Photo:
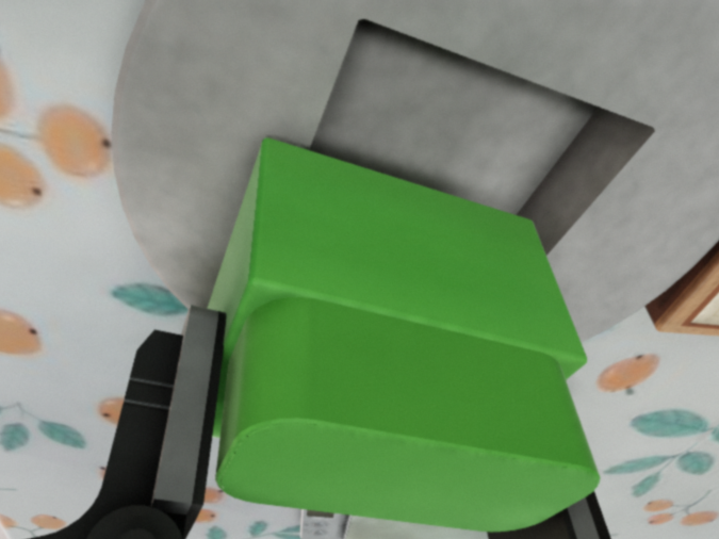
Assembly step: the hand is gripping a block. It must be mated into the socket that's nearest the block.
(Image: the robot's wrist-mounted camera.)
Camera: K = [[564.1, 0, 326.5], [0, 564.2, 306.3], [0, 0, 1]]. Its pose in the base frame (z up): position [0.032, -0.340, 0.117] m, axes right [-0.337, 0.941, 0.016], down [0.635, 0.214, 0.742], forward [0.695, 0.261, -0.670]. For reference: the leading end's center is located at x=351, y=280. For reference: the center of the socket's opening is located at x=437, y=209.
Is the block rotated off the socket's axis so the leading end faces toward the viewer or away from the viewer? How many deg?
1° toward
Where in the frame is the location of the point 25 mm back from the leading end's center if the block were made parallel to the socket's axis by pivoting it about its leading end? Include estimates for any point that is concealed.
x=356, y=362
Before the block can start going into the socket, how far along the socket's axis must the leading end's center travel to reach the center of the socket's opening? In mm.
4.0 mm
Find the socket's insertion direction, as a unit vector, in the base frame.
[0.00, 0.00, -1.00]
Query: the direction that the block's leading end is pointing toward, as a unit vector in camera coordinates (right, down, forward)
[-0.02, -0.75, 0.66]
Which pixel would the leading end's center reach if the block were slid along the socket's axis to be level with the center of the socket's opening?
x=350, y=268
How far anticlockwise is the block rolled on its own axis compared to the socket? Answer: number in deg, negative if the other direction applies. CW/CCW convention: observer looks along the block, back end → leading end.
-1
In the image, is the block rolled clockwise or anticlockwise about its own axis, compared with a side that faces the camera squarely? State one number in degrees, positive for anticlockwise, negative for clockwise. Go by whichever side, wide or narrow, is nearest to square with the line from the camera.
-25
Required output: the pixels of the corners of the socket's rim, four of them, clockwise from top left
x=359, y=16, x=657, y=128, x=484, y=326, x=261, y=273
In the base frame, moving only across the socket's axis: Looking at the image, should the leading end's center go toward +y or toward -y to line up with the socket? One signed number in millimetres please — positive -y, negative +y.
-11.9
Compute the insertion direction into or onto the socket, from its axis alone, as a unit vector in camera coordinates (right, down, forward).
[-0.02, -0.74, 0.67]
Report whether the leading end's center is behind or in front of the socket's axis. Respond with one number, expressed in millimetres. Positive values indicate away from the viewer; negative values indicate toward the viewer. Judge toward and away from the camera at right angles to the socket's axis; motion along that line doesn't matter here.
+14.4
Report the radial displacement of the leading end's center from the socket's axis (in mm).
26.5
